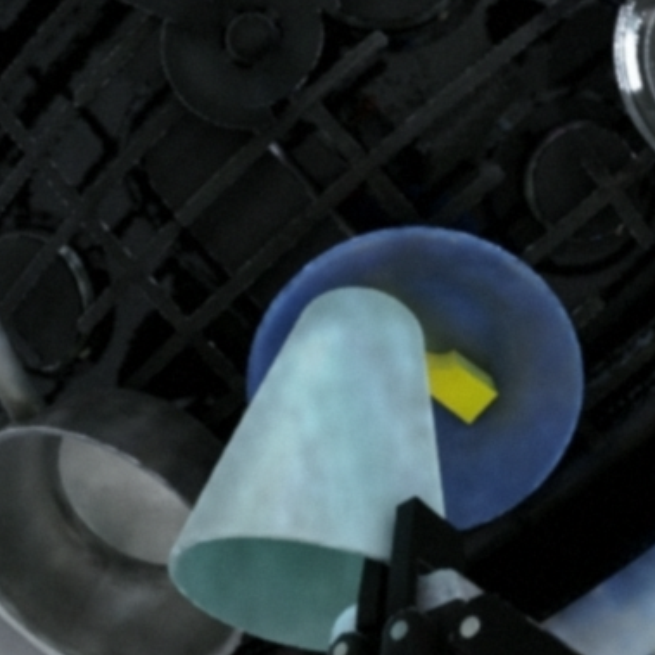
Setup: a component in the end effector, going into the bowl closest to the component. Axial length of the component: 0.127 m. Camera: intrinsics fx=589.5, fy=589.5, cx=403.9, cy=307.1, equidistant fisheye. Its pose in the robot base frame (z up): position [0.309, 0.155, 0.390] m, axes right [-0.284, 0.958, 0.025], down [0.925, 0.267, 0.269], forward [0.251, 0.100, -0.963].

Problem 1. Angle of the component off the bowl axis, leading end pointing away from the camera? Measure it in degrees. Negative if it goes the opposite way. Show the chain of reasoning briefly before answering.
Leading end at [360, 334]
50 mm back along its center line: [343, 419]
If it were straight, that would be at [354, 378]
The difference has a component of 46.2 px away from the camera
At about 2.43 px/mm, that's 46.2 / 2.43 = 19.0 mm
Its back end leans asin(19.0 / 50) = 22° that way, so its leading end points toward the camera
Answer: -22
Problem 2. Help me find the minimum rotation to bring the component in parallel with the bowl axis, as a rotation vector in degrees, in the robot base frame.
[1, -23, 0]
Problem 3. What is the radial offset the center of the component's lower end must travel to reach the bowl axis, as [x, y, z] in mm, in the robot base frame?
[30.0, 35.6, 0.0]
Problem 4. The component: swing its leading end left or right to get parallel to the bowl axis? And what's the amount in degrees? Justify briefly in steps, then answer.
Leading end at [360, 334]
50 mm back along its center line: [343, 419]
If it were straight, that would be at [354, 378]
The difference has a component of 13.1 px left
At about 2.67 px/mm, that's 13.1 / 2.67 = 4.9 mm
Its back end leans asin(4.9 / 50) = 6° that way, so its leading end points right
Answer: left, 6°
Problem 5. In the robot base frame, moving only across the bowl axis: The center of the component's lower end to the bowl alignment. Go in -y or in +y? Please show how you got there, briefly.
Move right ≈ 25.7 mm, along [-0.28, 0.96, 0.00]
Move away from the camera ≈ 38.8 mm, along [0.96, 0.28, 0.00]
y: 25.7 × 0.96 + 38.8 × 0.28 = 35.5 mm
Answer: +y
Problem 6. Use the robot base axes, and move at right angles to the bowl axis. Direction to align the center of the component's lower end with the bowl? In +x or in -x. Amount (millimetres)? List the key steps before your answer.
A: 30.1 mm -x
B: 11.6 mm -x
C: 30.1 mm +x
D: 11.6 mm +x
Move right ≈ 25.7 mm, along [-0.28, 0.96, 0.00]
Move away from the camera ≈ 38.8 mm, along [0.96, 0.28, 0.00]
x: 25.7 × -0.28 + 38.8 × 0.96 = 30.1 mm
Answer: C
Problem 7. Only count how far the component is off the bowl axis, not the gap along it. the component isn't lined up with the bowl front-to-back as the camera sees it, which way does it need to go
back, away from the camera
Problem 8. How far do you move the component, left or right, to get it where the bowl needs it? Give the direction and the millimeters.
25.7 mm right
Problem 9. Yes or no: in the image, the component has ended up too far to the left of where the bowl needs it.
Yes
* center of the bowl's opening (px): [416, 401]
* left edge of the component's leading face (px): [301, 331]
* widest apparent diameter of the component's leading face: 121 px
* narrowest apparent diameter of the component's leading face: 91 px
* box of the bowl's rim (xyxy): [250, 234, 577, 534]
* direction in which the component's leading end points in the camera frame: [0.08, -0.61, 0.79]
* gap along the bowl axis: 13.8 mm
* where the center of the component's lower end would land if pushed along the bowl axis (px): [362, 325]
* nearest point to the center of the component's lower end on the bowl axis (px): [417, 413]
